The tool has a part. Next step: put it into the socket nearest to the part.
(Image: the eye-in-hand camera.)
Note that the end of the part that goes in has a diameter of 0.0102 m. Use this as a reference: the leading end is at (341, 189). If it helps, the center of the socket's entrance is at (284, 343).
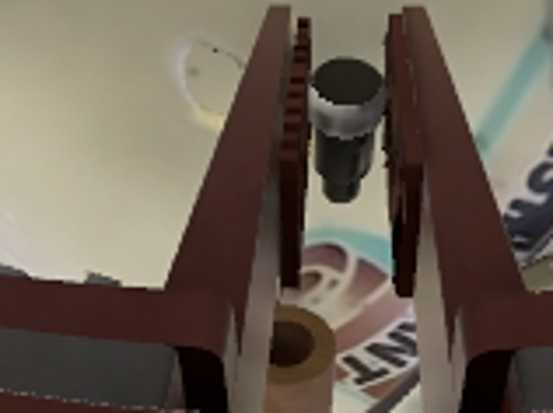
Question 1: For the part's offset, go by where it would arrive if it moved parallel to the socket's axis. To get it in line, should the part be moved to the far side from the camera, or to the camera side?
To the camera side, 4.1 mm.

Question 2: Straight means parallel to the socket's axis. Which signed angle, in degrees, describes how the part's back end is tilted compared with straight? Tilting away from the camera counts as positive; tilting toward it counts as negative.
-10°

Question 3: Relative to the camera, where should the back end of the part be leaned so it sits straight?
Away from the camera
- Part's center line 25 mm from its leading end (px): (346, 93)
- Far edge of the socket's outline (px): (285, 320)
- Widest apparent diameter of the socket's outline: 60 px
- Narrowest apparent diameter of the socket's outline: 46 px
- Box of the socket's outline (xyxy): [254, 320, 314, 366]
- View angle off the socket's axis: 36 degrees
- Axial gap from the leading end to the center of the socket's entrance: 41.4 mm
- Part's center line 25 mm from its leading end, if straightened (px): (346, 75)
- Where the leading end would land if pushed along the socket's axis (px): (333, 329)
